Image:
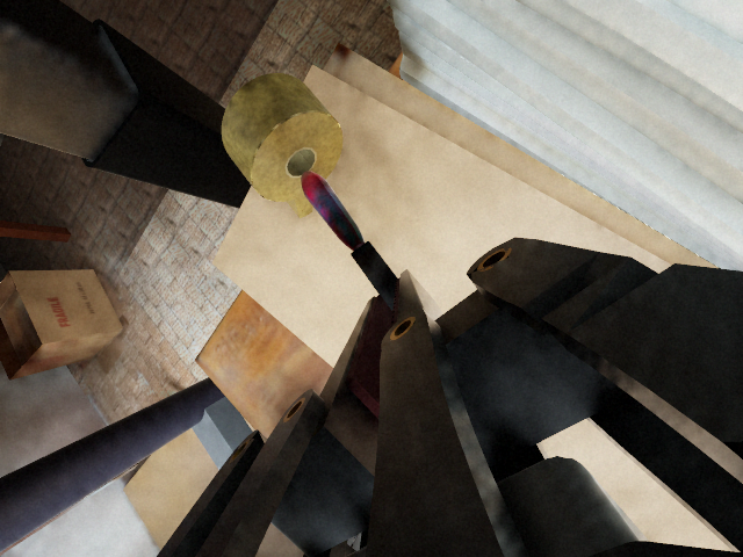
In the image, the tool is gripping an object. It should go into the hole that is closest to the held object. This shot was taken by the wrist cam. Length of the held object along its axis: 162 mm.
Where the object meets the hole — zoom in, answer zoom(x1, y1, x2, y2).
zoom(250, 150, 370, 270)
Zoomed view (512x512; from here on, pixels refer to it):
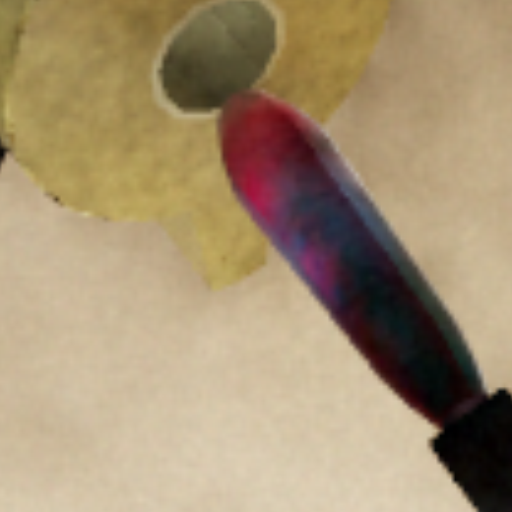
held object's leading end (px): [245, 117]
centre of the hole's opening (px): [220, 58]
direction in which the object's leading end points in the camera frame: [-0.56, -0.77, 0.30]
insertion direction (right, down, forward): [-0.62, -0.78, 0.13]
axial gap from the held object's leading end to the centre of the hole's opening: 8.6 mm
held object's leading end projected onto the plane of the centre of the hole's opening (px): [212, 76]

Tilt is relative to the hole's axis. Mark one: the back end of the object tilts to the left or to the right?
left

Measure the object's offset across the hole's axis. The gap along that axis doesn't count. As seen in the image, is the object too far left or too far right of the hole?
Too far left

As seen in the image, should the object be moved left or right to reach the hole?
Right

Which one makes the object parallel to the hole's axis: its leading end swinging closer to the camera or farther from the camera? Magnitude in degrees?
10° closer

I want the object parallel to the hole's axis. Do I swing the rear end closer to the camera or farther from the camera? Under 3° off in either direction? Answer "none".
farther

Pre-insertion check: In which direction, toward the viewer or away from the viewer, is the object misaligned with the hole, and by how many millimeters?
Away from the viewer, 1.9 mm

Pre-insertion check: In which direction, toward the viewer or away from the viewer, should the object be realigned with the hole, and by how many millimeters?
Toward the viewer, 1.9 mm
